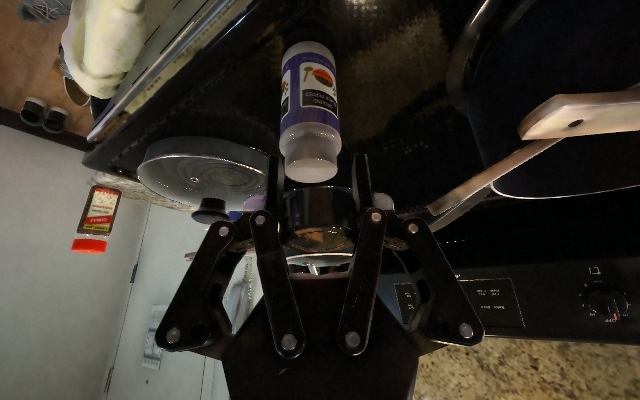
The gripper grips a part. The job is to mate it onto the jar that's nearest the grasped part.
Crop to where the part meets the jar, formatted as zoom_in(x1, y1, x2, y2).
zoom_in(230, 70, 420, 260)
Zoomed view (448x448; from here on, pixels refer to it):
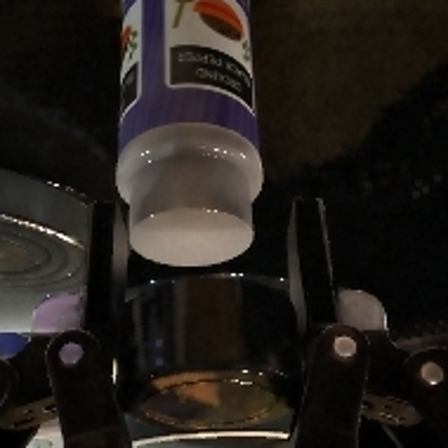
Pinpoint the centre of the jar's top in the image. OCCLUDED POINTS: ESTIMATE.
[191, 240]
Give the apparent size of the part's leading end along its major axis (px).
178 px
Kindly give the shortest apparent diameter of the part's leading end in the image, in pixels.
81 px
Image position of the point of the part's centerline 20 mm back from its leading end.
[210, 398]
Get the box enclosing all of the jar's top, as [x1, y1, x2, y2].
[129, 208, 253, 266]
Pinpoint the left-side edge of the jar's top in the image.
[128, 242]
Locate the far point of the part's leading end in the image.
[207, 358]
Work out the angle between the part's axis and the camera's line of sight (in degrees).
63°
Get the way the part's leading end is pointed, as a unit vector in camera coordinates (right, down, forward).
[-0.04, -0.88, 0.48]
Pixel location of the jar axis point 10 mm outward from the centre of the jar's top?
[191, 269]
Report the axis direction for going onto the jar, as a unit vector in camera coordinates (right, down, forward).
[-0.03, -0.93, 0.36]
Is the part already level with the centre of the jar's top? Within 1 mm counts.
no
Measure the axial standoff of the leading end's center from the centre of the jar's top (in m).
0.0354 m
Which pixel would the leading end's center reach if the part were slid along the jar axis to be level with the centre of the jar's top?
[203, 201]
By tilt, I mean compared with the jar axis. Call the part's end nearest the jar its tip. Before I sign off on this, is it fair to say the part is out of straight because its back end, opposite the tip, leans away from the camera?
No
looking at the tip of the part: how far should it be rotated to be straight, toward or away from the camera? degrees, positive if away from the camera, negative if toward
-8°
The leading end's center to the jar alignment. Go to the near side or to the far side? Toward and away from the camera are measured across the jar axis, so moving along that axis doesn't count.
far side
